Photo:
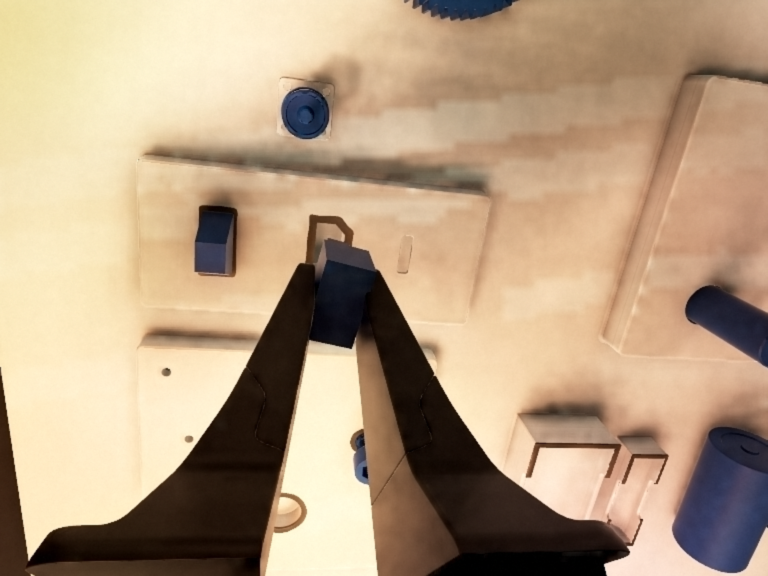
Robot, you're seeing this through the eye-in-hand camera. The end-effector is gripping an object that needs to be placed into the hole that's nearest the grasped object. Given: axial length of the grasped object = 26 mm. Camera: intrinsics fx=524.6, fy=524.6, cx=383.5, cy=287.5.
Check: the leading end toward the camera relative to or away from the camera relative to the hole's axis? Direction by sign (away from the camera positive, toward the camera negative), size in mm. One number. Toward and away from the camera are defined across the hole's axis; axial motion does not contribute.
-5.5

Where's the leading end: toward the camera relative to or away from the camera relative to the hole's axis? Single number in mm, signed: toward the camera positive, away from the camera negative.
5.5

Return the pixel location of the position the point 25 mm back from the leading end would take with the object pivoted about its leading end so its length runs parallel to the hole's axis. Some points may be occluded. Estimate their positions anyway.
(339, 303)

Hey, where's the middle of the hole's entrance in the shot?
(329, 249)

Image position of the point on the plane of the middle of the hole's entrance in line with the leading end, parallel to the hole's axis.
(327, 234)

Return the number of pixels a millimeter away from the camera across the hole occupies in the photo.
2.8

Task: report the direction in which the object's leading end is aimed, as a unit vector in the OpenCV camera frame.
[-0.14, -0.37, 0.92]

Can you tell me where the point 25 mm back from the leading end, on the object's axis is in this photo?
(339, 303)

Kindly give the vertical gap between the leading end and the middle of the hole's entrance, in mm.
34.4 mm
